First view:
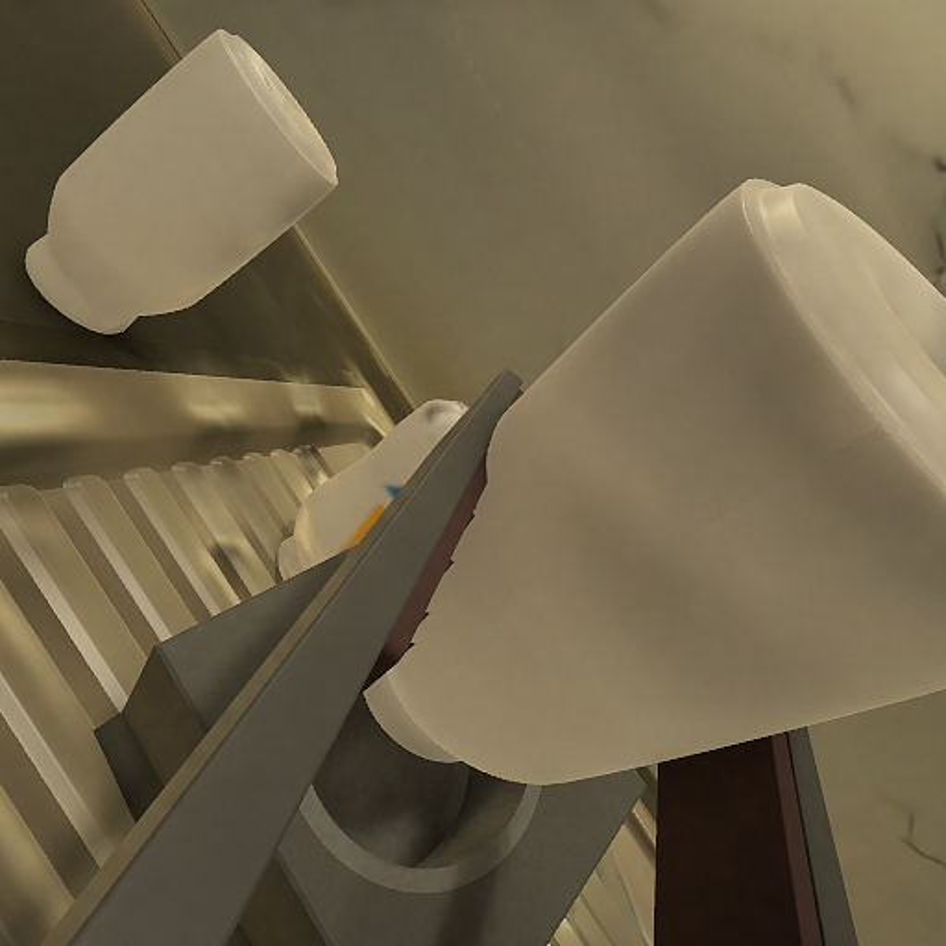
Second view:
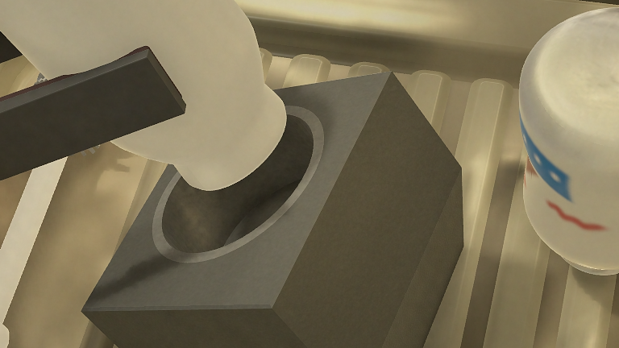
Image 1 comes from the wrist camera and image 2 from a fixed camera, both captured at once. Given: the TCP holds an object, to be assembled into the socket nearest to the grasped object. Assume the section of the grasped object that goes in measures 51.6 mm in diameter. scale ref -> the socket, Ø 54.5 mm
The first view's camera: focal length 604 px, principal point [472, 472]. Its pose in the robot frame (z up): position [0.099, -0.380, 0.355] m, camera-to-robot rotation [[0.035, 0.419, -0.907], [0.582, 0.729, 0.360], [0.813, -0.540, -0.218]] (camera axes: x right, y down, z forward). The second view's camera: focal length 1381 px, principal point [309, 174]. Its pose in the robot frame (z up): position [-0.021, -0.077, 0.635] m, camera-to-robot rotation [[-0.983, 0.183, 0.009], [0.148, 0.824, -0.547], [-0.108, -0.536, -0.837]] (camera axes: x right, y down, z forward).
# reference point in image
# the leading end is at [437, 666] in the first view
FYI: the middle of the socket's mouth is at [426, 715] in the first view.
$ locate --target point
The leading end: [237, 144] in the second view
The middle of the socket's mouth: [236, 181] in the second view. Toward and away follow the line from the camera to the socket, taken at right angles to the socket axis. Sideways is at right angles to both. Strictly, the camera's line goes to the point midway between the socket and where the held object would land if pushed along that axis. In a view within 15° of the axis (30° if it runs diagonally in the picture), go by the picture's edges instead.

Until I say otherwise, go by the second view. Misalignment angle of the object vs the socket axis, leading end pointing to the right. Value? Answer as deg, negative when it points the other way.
1.6

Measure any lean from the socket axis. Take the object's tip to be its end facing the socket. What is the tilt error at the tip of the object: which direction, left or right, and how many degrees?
Right, 1.6°

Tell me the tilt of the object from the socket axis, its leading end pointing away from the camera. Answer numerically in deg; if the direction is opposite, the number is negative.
0.2

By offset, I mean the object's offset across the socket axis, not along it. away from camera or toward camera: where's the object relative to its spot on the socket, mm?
away from camera, 1 mm

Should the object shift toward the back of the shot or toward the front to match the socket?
Toward the front

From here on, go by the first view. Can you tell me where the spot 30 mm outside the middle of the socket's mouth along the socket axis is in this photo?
[505, 670]

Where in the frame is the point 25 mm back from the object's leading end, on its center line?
[505, 625]

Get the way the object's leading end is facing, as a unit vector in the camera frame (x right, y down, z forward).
[-0.52, 0.51, 0.68]

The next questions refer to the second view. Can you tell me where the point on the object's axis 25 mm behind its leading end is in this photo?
[186, 88]

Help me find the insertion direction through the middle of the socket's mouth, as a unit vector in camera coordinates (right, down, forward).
[0.53, 0.66, 0.53]

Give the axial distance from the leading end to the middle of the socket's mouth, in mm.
8

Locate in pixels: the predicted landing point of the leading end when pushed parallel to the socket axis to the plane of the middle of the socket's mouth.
[253, 163]

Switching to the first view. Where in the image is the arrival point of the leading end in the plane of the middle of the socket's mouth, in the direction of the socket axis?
[419, 678]

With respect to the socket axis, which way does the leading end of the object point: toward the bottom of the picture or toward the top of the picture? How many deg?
1.5 degrees up

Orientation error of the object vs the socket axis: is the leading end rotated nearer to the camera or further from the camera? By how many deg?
0.6 degrees further

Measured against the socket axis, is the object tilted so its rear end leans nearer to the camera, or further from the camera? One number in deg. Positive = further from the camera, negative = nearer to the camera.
-0.6

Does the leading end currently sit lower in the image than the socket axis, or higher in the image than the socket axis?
higher

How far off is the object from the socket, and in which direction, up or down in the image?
7 mm up
